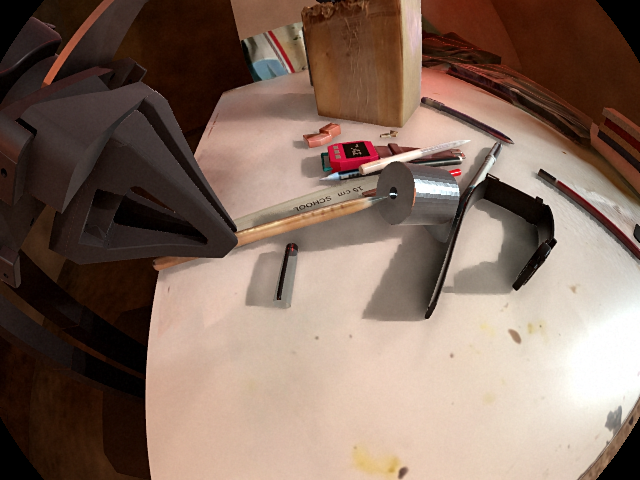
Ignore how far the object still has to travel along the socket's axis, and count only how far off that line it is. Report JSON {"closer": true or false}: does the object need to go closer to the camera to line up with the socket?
{"closer": true}
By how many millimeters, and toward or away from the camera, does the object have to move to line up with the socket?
1.8 mm toward the camera.
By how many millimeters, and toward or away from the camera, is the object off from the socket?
1.8 mm away from the camera.
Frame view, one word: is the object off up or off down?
down
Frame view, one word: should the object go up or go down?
up
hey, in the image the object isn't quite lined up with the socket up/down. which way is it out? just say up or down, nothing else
down
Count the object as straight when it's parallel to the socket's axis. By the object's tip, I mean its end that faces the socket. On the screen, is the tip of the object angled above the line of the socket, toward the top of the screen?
Yes
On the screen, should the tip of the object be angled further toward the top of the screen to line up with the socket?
No
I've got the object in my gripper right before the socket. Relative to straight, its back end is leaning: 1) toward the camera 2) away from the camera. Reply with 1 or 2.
2
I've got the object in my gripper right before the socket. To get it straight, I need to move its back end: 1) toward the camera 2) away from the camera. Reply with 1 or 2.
1
